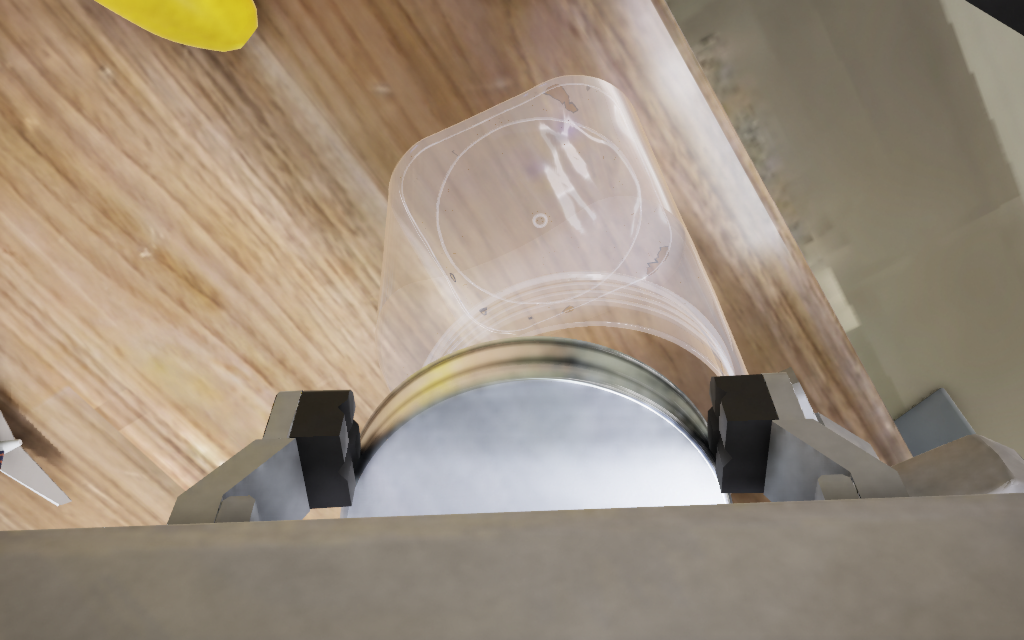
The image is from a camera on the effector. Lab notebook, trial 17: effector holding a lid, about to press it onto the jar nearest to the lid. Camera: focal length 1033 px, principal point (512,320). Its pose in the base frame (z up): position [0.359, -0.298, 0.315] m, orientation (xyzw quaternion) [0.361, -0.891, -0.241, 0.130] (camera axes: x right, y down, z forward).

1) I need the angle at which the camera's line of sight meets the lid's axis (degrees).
36
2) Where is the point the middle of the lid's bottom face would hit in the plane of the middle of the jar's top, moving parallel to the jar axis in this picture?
(531,465)
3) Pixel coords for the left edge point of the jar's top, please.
(420,483)
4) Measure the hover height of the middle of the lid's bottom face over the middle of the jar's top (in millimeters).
13.3
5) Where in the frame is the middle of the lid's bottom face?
(535,504)
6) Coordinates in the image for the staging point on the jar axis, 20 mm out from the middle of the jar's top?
(595,519)
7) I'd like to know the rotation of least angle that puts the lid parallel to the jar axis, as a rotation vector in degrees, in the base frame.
[-1, -7, 0]
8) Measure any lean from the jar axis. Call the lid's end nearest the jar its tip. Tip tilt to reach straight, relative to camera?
6° toward the camera.
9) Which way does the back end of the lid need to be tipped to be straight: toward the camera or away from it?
The back end needs to be tipped away from the camera.
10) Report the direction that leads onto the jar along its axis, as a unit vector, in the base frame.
[0.00, 0.00, -1.00]
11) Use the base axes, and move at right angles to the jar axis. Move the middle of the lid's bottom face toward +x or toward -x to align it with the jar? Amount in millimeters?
7.9 mm -x
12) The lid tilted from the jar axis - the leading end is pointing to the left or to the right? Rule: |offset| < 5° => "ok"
ok
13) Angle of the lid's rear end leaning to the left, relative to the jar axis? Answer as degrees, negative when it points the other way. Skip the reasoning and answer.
3
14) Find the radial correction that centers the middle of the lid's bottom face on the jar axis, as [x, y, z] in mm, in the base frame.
[-7.9, -9.4, 0.0]
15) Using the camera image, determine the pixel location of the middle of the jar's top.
(584,460)
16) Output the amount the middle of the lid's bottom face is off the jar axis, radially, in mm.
12.3
